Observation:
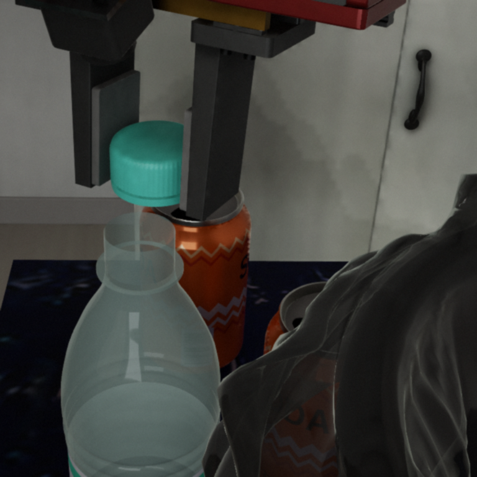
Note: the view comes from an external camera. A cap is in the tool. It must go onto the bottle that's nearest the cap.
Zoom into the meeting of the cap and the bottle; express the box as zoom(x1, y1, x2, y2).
zoom(30, 30, 280, 280)
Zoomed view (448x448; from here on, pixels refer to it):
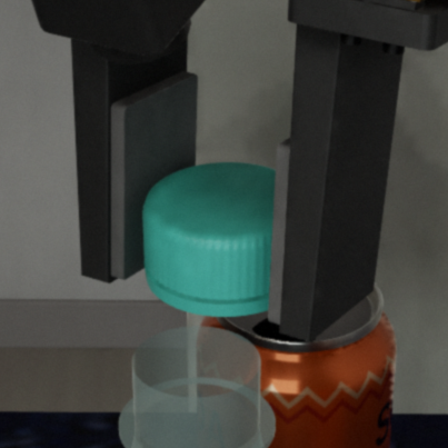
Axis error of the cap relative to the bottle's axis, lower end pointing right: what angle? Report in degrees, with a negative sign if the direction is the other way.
2
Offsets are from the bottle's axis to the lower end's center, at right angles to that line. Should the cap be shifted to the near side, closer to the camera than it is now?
Yes
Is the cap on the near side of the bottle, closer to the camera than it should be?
No
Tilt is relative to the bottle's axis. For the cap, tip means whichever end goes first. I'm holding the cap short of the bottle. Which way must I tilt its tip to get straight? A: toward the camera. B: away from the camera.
A
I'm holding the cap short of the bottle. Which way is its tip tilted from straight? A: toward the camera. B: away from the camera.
B
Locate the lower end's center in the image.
(228, 270)
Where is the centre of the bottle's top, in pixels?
(197, 419)
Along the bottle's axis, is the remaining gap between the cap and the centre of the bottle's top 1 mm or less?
No
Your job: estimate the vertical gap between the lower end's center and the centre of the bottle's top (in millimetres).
28.2
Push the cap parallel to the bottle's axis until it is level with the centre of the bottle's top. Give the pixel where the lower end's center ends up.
(228, 385)
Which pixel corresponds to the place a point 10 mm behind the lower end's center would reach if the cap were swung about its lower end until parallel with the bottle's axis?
(228, 227)
